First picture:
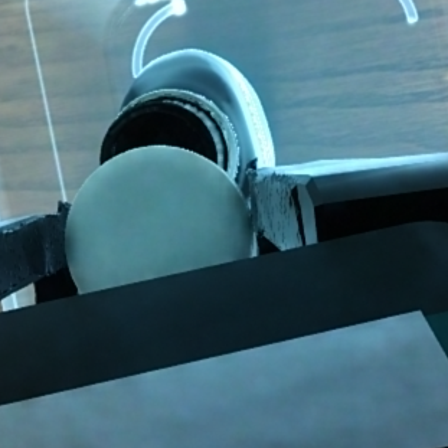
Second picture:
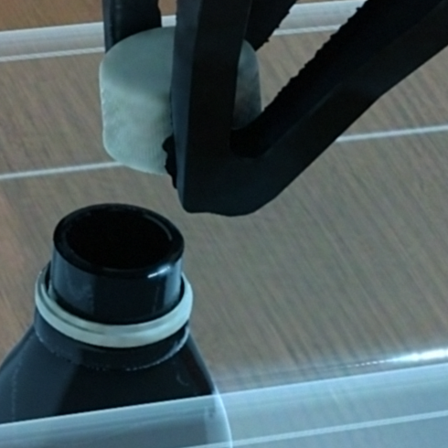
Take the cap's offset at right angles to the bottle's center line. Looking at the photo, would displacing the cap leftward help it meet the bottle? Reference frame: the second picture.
Yes
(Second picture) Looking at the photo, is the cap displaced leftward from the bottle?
No
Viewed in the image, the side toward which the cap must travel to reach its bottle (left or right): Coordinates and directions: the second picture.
Left
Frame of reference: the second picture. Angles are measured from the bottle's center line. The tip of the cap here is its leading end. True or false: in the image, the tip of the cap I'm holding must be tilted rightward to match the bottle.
False
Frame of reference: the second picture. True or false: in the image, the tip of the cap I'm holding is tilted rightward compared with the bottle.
True
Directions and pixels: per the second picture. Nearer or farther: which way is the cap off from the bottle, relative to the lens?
Farther
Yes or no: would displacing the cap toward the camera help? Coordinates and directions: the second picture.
Yes
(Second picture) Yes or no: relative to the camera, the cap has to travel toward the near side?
Yes
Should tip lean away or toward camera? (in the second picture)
away
